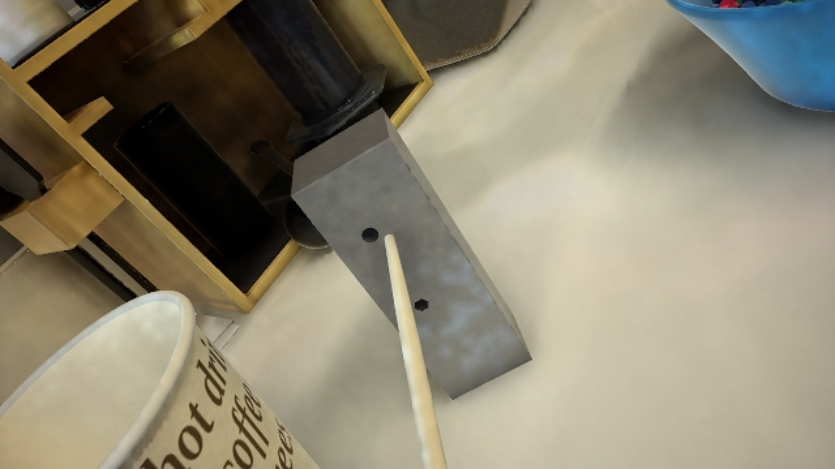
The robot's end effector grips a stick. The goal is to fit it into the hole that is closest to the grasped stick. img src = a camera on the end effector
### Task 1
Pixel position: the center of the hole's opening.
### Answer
[370, 235]
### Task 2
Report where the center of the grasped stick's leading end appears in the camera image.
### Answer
[389, 237]
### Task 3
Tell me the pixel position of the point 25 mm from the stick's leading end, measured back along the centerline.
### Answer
[399, 288]
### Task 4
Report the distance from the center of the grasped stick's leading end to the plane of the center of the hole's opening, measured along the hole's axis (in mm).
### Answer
1.4 mm
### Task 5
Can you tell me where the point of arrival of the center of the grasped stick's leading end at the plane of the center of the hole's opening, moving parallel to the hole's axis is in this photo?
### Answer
[388, 235]
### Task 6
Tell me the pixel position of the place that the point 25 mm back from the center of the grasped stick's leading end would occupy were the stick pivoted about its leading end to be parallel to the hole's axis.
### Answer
[396, 280]
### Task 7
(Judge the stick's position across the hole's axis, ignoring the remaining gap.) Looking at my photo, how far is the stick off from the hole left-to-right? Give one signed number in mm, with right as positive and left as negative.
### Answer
+6.1 mm
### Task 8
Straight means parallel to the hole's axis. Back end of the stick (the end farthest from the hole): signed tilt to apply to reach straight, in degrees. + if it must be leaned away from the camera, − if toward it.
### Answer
-8°
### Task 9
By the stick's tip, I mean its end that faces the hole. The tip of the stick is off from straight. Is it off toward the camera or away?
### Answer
toward
